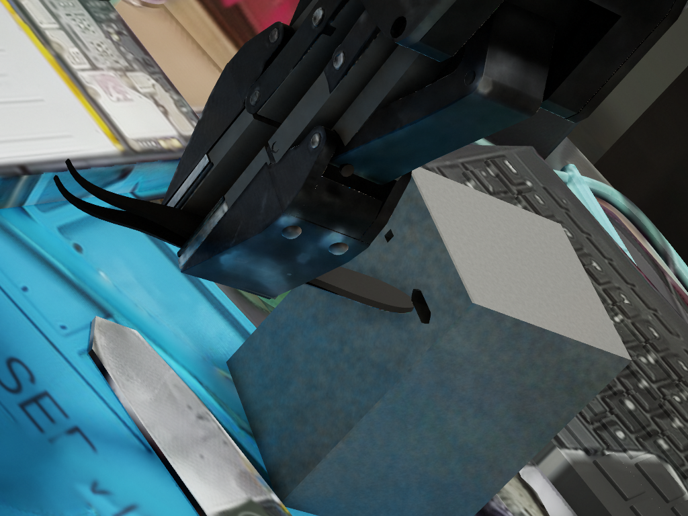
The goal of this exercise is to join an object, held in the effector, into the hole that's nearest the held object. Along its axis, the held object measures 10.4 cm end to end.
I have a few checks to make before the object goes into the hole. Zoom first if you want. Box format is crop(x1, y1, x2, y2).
crop(260, 210, 510, 460)
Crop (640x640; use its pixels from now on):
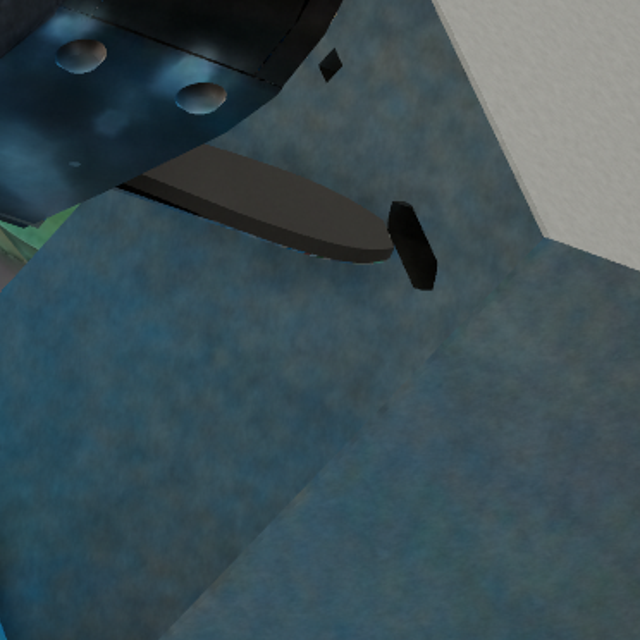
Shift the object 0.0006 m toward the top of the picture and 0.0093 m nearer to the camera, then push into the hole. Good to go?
Not yet. That move goes the wrong way. Tilt the object's rear end 4 degrees nearer to the camera, pivoting on its leading end. Shift the object 0.0006 m toward the top of the picture and 0.0093 m further from the camera. Then guide it straight in.
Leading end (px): (382, 241)
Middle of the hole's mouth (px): (412, 245)
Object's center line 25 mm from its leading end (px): (187, 176)
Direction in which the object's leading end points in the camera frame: [0.78, 0.27, 0.57]
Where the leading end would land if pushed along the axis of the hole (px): (466, 271)
